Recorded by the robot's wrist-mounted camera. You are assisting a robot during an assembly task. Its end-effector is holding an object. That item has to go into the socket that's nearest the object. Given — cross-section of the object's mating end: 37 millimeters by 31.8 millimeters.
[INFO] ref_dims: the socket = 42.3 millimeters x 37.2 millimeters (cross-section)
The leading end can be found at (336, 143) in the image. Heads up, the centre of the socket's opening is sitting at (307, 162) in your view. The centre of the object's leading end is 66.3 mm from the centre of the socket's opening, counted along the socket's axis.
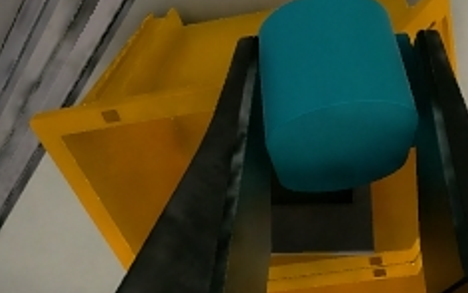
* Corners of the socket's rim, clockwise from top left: (265, 124), (350, 123), (353, 203), (261, 205)
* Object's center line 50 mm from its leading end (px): (332, 72)
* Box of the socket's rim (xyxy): [261, 123, 353, 205]
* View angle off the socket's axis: 14 deg
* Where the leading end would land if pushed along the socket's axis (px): (340, 181)
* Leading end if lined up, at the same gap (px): (293, 118)
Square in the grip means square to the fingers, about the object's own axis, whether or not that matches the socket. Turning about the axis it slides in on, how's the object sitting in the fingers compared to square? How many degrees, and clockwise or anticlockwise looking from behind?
9 degrees anticlockwise
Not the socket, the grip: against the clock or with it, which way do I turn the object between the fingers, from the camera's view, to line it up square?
with
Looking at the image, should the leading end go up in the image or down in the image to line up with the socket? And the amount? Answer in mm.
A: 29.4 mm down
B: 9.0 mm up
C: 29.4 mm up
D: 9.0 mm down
B
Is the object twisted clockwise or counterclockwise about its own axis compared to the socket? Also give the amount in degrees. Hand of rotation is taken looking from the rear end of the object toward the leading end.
Counterclockwise, 9 deg
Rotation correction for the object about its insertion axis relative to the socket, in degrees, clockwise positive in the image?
+9
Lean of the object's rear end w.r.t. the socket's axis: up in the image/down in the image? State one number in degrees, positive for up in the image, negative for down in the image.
6
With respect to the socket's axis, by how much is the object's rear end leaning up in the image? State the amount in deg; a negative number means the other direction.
6
